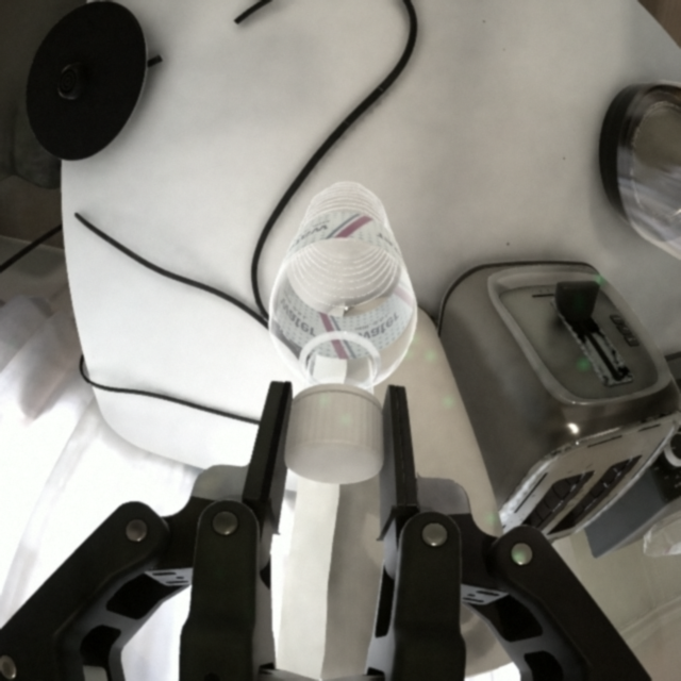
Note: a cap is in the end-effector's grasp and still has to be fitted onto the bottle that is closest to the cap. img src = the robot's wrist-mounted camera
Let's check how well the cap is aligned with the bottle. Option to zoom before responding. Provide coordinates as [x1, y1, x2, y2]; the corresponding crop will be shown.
[260, 320, 430, 490]
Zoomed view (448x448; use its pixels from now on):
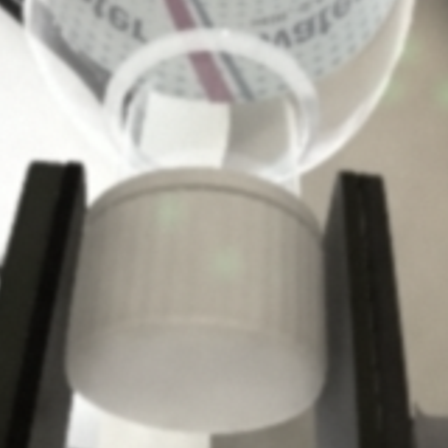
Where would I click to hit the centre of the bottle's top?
(205, 217)
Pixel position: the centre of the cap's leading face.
(201, 244)
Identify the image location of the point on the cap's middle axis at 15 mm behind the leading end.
(195, 361)
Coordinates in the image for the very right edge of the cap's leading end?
(321, 248)
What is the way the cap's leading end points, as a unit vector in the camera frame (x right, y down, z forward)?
[0.03, -0.68, 0.73]
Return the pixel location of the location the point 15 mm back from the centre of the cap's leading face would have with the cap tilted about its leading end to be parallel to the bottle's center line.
(195, 355)
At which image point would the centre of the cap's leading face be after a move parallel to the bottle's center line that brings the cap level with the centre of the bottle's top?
(202, 213)
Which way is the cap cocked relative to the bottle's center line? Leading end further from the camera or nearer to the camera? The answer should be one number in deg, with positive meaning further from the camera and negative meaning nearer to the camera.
-5
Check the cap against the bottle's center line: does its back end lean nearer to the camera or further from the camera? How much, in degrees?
Further, 5 degrees
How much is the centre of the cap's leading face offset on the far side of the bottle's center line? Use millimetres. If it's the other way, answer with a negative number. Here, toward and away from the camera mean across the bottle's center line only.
-0.6
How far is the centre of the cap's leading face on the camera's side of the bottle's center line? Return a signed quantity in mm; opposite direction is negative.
0.6
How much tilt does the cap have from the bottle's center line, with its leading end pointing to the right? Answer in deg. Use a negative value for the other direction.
0
